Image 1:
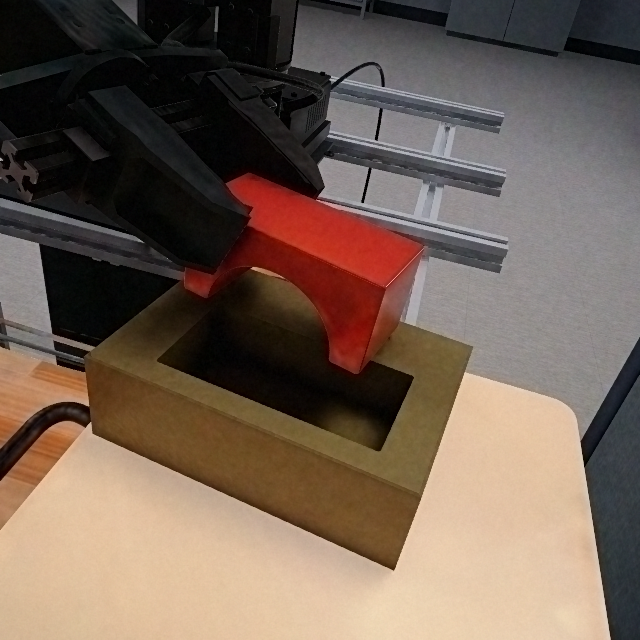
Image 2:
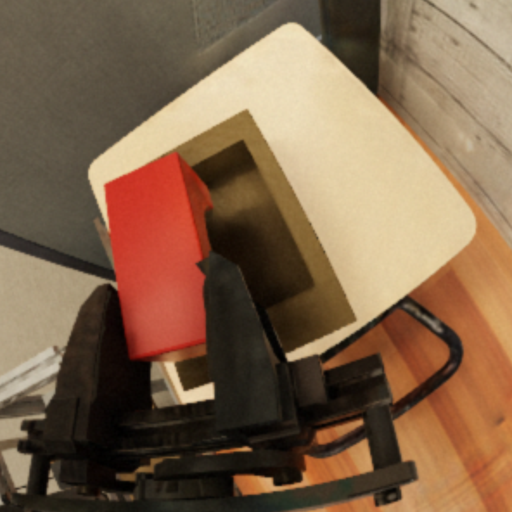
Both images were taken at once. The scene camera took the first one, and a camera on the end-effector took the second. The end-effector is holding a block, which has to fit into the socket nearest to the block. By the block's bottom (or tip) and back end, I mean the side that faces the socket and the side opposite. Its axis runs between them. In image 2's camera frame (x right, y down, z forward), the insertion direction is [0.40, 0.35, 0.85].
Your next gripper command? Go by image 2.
Tilt the block's back end 2.7 deg down in the image, pivoting on its bottom. Twist it 6.2 deg counterclockwise, as seen from its back end. Move the block 17.0 mm right and 16.7 mm up in the image. Then guide it straight in.
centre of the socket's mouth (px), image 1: (288, 368)
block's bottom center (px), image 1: (291, 308)
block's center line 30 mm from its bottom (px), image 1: (307, 222)
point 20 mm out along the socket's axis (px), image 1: (297, 310)
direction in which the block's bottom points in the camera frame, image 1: [-0.18, 0.79, 0.59]
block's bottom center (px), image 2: (191, 272)
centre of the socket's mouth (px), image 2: (238, 225)
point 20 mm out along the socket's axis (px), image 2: (222, 209)
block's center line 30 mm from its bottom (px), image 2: (153, 251)
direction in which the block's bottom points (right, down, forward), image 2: [0.41, 0.39, 0.83]
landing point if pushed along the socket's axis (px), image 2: (195, 274)
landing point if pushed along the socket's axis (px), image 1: (289, 318)
